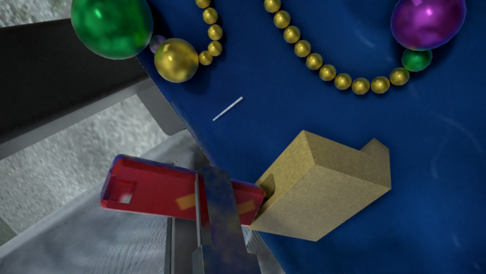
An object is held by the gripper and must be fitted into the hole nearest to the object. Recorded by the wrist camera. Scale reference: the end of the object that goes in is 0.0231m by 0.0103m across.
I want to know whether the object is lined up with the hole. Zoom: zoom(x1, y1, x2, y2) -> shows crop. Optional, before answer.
zoom(100, 44, 330, 274)
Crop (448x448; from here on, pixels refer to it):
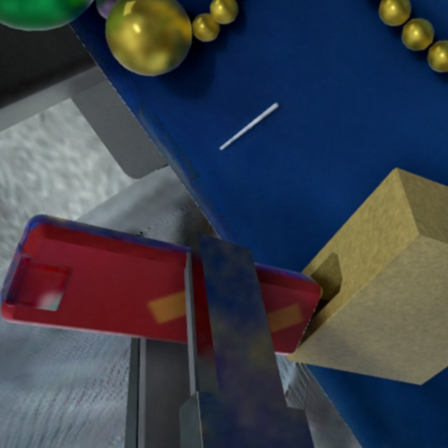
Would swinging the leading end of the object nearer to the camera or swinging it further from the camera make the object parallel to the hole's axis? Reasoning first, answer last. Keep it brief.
If it were straight, the object would be seen about 61° from end-on
It's seen about 51° from end-on
Its back end leans 61 - 51 = 10° nearer to the camera, so its leading end points further from the camera
Final answer: nearer
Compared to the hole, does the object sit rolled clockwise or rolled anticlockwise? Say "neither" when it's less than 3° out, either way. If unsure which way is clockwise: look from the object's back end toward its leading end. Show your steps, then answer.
Across its leading end, its midline runs from [288, 348] to [319, 282]
Matched to the hole, that would run from [281, 333] to [327, 296]
So it's rolled about 30° anticlockwise
Final answer: anticlockwise
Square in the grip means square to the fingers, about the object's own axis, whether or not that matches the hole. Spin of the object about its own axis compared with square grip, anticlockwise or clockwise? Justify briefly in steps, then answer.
Across its leading end, its midline runs from [288, 348] to [319, 282]
Square in the fingers, that would run from [282, 336] to [326, 293]
So it's rolled about 25° anticlockwise
Final answer: anticlockwise
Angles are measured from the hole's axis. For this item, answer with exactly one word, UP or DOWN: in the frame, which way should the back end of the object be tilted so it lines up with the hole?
UP
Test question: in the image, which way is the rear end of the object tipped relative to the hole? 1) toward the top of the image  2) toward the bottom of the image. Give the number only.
2
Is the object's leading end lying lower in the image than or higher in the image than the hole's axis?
lower
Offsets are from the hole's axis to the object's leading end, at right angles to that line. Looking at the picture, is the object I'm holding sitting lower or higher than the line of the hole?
lower
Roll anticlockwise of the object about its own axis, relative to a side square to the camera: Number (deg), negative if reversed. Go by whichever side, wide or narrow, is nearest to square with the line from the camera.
-25
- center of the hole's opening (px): [315, 292]
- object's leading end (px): [303, 315]
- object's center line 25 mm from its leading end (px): [231, 303]
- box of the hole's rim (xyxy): [291, 247, 344, 335]
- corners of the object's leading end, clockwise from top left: [311, 274], [328, 290], [296, 358], [280, 339]
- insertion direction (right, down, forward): [0.88, 0.29, 0.39]
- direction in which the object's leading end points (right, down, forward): [0.79, 0.27, 0.55]
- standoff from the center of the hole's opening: 2.3 mm
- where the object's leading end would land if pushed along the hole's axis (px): [310, 317]
